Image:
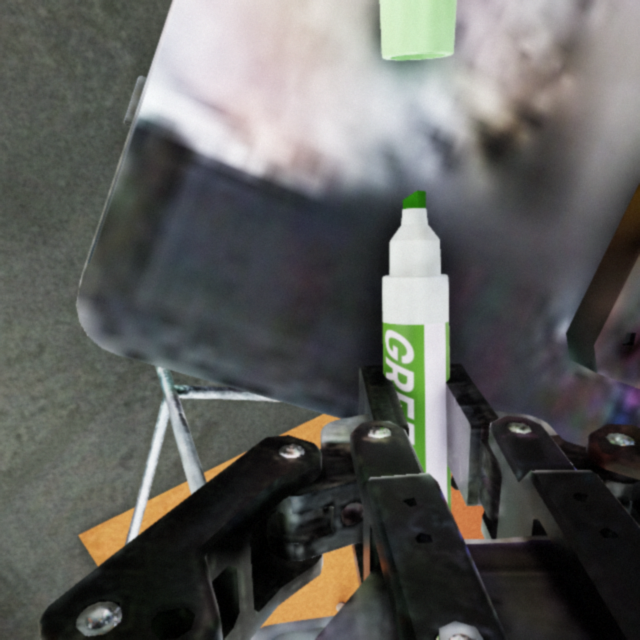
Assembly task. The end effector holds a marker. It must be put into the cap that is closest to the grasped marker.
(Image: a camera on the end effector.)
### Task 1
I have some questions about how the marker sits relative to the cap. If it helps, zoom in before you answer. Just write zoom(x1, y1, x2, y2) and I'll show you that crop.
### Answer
zoom(260, 10, 590, 340)
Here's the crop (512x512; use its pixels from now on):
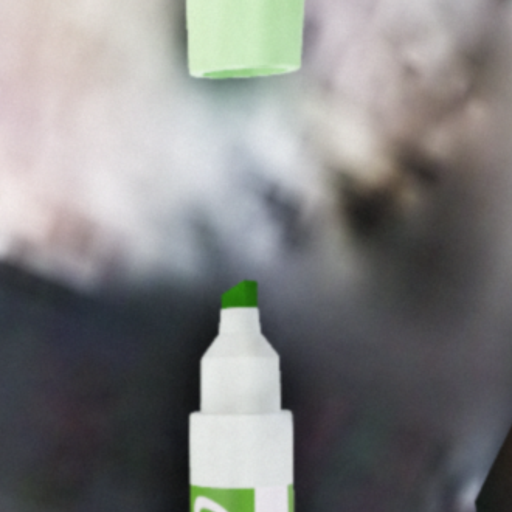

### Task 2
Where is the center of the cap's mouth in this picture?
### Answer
(244, 72)

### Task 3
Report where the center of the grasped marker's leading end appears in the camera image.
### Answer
(242, 281)

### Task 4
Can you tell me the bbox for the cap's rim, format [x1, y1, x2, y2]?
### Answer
[201, 67, 287, 76]

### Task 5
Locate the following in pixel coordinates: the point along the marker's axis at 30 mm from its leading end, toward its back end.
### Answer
(244, 462)

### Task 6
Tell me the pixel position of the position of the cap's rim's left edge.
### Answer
(201, 74)

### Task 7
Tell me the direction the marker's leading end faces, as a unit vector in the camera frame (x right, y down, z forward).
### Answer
[-0.03, -0.99, -0.10]

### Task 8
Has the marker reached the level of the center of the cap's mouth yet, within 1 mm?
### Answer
No

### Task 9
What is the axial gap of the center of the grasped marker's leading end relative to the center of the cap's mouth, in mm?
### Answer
32.0 mm

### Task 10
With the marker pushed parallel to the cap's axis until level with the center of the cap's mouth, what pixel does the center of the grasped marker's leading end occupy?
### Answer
(243, 71)

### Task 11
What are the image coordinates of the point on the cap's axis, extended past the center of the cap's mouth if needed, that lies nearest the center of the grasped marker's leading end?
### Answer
(242, 280)

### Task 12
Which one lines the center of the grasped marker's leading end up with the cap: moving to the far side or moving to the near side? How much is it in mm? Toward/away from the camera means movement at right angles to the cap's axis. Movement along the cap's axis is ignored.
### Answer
Unclear from this view: somewhere between 4.0 mm to the near side and 8.0 mm to the far side. I'd look again from closer, or from another side.

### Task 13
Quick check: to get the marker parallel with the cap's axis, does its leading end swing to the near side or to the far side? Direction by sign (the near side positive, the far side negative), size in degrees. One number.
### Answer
+13

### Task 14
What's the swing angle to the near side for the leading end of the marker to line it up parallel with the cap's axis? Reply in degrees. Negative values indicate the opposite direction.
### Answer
+13

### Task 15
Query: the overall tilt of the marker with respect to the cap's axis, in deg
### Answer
13°
